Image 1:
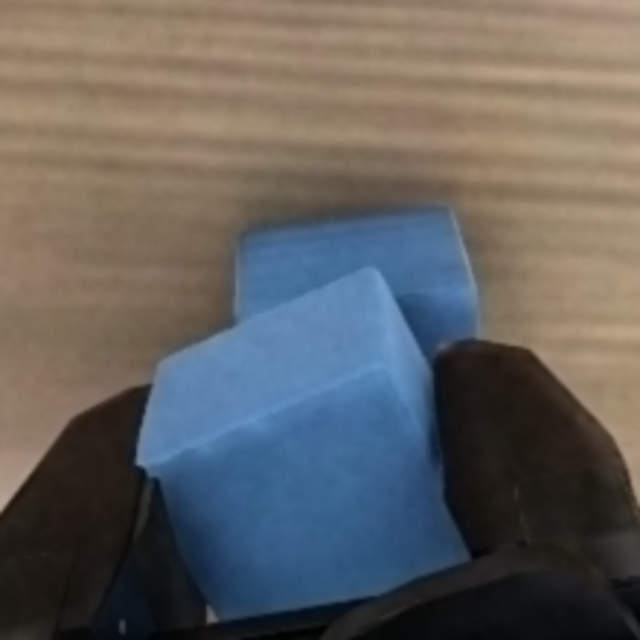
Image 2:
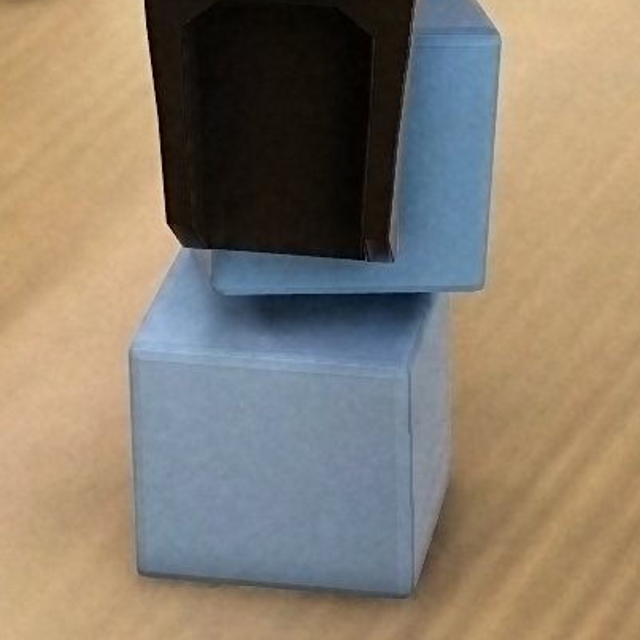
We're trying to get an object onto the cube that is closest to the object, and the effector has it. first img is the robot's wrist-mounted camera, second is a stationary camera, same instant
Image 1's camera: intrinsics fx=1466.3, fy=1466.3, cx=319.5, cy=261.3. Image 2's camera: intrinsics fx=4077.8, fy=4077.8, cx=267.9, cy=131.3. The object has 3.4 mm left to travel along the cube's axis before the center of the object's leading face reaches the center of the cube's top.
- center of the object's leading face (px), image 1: [316, 409]
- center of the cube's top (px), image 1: [366, 406]
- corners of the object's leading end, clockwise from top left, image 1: [153, 361], [375, 260], [476, 455], [263, 546]
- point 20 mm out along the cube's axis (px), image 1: [380, 494]
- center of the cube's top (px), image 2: [292, 294]
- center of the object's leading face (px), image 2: [324, 243]
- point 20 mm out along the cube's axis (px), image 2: [289, 113]
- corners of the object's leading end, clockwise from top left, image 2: [169, 196], [430, 194], [488, 292], [210, 295]
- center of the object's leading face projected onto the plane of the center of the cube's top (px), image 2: [325, 273]
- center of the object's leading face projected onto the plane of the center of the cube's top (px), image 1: [315, 395]
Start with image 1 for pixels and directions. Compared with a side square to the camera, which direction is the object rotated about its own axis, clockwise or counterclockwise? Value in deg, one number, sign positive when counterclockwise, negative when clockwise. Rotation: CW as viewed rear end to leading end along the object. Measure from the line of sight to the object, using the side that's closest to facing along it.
+29
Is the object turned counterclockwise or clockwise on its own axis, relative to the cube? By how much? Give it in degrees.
21° counterclockwise
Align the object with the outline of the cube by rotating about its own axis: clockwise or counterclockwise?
clockwise
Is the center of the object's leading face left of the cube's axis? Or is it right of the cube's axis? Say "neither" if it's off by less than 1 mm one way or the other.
left
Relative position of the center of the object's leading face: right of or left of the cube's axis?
left
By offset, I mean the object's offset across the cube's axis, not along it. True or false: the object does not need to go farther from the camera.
False
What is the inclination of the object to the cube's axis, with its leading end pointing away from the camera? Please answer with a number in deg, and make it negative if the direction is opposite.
+3
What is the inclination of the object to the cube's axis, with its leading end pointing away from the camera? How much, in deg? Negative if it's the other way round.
+3
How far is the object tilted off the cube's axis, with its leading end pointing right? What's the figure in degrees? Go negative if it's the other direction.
+4
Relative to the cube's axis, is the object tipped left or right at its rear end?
left
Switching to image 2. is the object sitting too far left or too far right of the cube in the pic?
too far right
